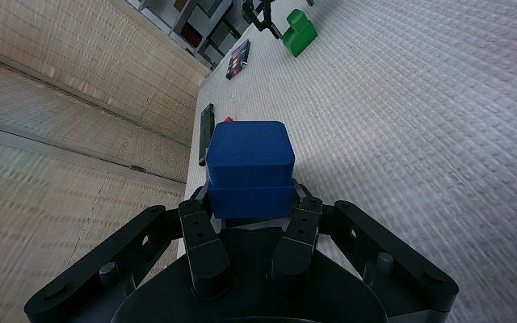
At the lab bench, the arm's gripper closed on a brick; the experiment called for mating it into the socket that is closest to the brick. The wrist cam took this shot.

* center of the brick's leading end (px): x=251, y=189
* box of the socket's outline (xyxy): [218, 164, 290, 229]
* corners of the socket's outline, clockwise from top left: x=218, y=172, x=273, y=164, x=290, y=216, x=221, y=229
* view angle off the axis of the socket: 30°
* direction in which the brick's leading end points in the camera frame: [-0.01, 0.76, 0.65]
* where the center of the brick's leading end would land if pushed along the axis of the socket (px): x=251, y=193
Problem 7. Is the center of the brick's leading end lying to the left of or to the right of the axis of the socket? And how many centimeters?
0.04 cm right
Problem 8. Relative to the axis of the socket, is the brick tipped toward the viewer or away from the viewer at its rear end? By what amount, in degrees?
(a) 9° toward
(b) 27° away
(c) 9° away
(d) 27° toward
c
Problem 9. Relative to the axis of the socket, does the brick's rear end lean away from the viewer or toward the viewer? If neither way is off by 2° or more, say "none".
away
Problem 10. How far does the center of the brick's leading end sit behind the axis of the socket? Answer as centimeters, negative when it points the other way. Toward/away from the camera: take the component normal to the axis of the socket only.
-0.09
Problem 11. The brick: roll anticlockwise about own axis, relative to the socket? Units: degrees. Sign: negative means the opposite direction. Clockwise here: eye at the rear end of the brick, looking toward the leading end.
-9
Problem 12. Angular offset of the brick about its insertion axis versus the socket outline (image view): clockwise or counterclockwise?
clockwise
